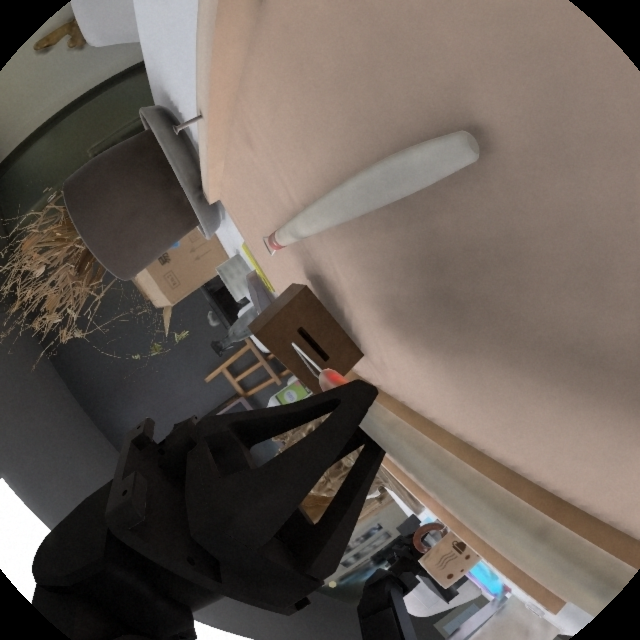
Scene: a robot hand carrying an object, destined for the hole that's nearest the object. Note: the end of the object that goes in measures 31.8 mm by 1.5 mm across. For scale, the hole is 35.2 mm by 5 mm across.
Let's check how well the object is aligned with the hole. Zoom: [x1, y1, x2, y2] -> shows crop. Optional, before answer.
[210, 300, 320, 410]
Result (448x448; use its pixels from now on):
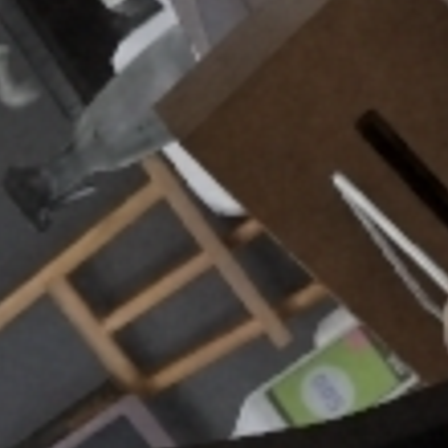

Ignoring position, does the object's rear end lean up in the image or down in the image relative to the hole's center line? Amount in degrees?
0°

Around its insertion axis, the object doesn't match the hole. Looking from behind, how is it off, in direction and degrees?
Clockwise by 8°

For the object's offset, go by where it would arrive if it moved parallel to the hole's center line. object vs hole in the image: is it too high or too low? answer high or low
low

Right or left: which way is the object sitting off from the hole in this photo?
left

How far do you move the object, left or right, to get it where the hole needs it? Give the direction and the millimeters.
9.3 mm right

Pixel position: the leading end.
[377, 236]

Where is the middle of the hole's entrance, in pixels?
[423, 182]

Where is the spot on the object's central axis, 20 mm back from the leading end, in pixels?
[415, 270]

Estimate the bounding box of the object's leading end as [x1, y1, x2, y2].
[332, 175, 420, 294]

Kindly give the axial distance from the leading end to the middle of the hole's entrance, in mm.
0.8 mm

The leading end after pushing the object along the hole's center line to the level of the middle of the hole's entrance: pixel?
[375, 235]
